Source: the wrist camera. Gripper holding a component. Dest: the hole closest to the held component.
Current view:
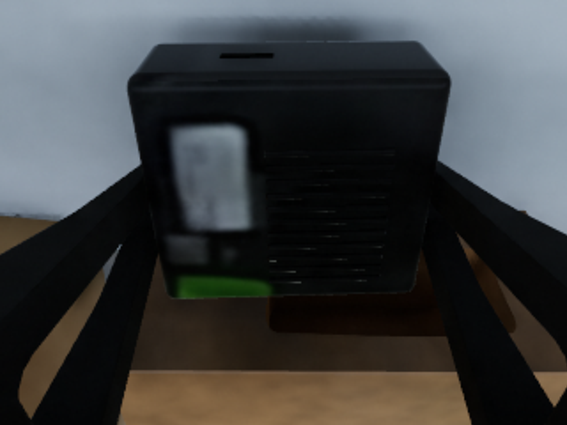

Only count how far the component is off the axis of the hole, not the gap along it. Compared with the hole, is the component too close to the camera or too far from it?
Too close

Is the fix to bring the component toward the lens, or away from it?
Away from the lens, 9 mm.

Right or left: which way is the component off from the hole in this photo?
It's off to the left.

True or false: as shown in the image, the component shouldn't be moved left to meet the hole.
True

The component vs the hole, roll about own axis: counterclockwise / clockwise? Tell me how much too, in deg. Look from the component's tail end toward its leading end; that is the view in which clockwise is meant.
Counterclockwise, 1°

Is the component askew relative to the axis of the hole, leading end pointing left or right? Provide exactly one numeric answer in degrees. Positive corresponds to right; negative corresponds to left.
2

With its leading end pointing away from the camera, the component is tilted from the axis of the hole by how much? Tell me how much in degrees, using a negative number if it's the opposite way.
-4

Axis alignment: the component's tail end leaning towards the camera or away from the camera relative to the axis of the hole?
Away
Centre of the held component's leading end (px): (290, 265)
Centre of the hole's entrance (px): (384, 287)
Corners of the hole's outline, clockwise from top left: (269, 246), (482, 248), (523, 337), (265, 335)
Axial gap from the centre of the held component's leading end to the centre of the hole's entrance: 13 mm
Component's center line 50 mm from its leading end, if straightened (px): (294, 139)
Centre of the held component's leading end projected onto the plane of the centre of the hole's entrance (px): (289, 291)
